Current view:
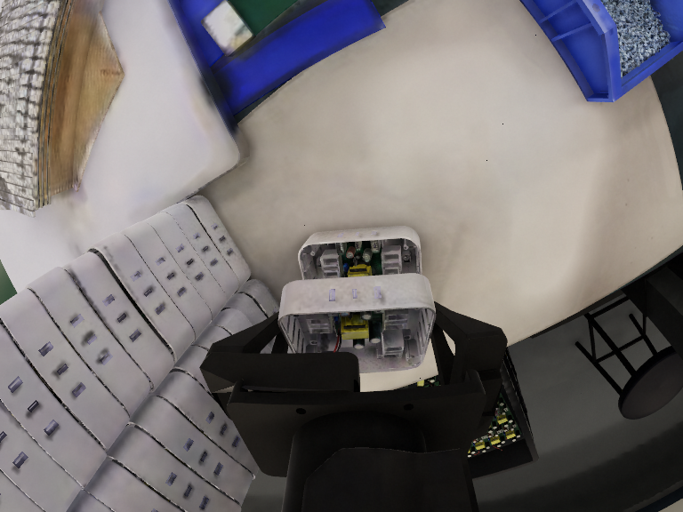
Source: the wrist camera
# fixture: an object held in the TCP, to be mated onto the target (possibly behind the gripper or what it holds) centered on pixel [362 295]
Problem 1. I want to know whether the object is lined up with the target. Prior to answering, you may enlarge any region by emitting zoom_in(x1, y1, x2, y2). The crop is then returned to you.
zoom_in(270, 150, 530, 410)
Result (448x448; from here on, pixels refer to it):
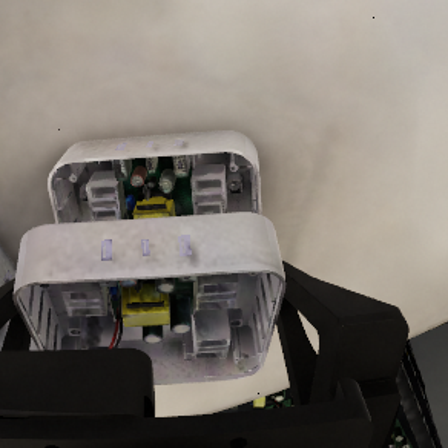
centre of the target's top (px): (159, 250)
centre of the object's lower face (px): (152, 288)
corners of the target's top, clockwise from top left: (40, 161), (258, 145), (266, 329), (80, 331)
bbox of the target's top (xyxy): [40, 145, 266, 331]
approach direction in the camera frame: [0.19, -0.42, 0.89]
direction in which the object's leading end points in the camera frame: [0.00, -0.74, 0.67]
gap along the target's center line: 29.9 mm
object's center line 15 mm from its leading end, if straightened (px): (146, 310)
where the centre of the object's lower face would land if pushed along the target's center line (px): (161, 250)
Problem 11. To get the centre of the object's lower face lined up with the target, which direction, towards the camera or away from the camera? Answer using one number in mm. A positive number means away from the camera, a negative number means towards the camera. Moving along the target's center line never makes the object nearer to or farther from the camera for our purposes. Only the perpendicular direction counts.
0.4
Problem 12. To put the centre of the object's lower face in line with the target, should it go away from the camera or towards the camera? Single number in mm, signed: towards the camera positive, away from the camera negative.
-0.4
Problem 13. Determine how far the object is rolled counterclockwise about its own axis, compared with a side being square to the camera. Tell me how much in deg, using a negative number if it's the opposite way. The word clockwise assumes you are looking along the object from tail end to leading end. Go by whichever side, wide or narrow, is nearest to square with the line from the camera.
2
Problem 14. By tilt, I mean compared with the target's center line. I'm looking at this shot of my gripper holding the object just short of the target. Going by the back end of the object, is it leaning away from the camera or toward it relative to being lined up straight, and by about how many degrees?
Away from the camera, 21°
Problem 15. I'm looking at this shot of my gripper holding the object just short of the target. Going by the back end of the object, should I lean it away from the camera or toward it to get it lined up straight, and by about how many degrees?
Toward the camera, 21°
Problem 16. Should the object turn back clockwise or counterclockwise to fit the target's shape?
counterclockwise
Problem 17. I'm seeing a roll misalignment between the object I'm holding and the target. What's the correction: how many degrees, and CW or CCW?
6° CCW
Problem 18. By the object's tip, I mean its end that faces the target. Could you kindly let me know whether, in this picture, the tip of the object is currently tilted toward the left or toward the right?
The tip is tilted toward the left.
